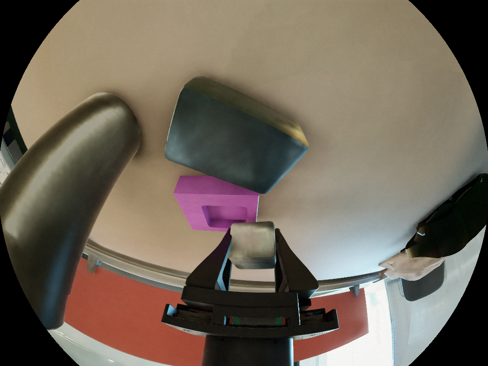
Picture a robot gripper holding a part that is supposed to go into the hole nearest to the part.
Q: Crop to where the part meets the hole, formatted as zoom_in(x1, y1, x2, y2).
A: zoom_in(180, 120, 360, 300)
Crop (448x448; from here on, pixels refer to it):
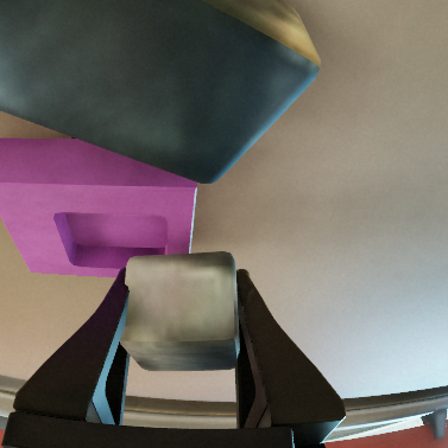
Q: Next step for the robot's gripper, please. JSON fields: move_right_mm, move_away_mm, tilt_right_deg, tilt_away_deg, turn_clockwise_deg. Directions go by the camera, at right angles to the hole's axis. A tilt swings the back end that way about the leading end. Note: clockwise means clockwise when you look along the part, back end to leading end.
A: {"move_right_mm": -29.9, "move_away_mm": 1.9, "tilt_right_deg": 2, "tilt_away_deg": 1, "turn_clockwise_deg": 10}
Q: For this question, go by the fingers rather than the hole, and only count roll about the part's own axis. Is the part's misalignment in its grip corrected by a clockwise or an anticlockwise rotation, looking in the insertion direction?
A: Clockwise
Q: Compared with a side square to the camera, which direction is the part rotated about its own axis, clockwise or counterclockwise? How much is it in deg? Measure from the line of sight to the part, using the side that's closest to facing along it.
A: Counterclockwise, 8°
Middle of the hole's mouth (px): [113, 244]
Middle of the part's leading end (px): [186, 275]
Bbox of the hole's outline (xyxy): [51, 211, 167, 270]
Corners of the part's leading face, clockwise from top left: [127, 253], [232, 247], [236, 292], [149, 296]
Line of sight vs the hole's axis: 60°
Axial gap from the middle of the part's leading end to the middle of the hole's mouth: 13.9 mm
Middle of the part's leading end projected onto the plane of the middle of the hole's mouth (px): [185, 245]
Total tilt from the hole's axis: 2°
